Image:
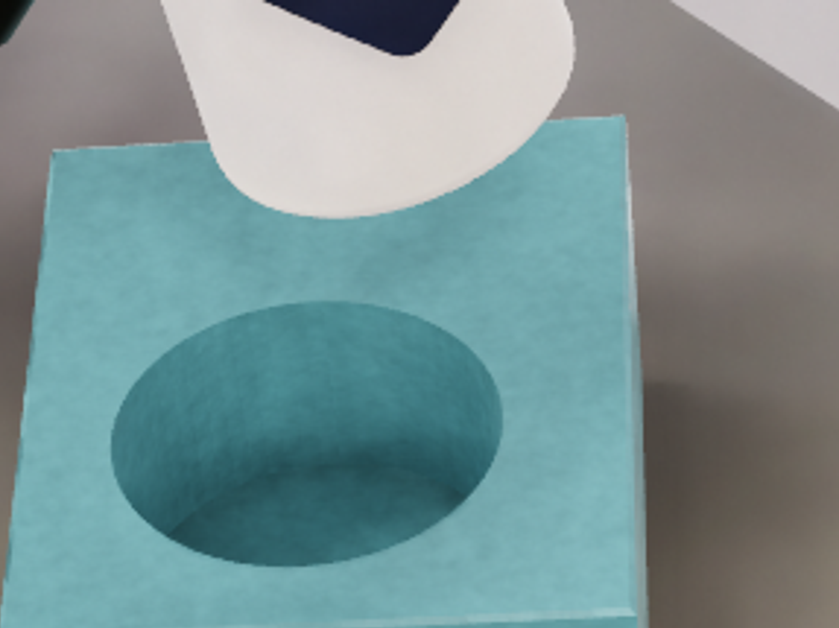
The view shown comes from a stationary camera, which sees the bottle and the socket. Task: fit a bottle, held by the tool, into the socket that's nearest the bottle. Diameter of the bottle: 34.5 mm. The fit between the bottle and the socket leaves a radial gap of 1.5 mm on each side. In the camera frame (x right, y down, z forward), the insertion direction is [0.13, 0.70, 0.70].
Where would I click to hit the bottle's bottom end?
[396, 99]

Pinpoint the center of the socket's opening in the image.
[305, 430]

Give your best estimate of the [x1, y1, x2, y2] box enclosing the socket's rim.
[110, 302, 502, 566]

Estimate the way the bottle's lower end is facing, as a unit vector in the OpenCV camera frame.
[0.33, 0.68, 0.66]

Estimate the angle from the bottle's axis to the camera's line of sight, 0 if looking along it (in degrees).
54.2

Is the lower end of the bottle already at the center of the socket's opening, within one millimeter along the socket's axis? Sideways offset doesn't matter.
no

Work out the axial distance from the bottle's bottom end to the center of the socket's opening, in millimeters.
32

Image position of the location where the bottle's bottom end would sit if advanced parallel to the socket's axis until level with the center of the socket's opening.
[423, 362]

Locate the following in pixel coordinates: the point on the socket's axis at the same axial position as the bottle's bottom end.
[271, 167]

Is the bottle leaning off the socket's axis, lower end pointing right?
yes

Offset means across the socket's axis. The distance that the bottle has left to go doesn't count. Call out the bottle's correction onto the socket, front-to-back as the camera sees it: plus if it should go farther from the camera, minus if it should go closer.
-8 mm

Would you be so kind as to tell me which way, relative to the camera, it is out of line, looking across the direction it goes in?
Away from the camera

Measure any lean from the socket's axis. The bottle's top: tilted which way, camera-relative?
Away from the camera.
